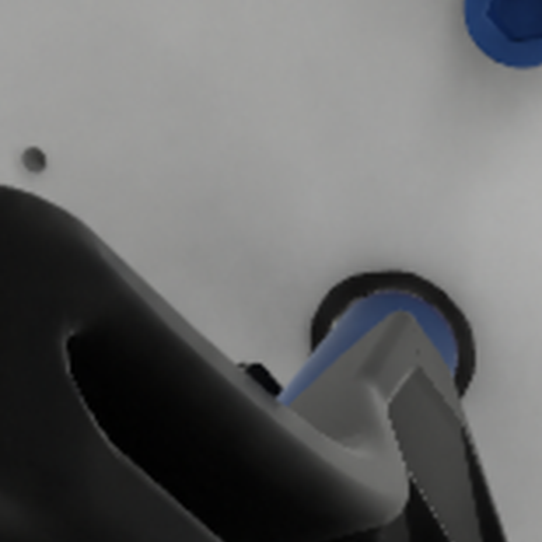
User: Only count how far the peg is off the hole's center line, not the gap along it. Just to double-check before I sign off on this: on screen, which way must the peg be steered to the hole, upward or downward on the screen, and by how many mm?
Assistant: Downward, 2 mm

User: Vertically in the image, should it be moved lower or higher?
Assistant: Lower

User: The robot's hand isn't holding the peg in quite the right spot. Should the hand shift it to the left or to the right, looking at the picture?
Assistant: It should shift it to the left.

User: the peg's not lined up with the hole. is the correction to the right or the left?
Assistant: to the left

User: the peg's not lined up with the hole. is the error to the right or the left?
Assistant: to the right
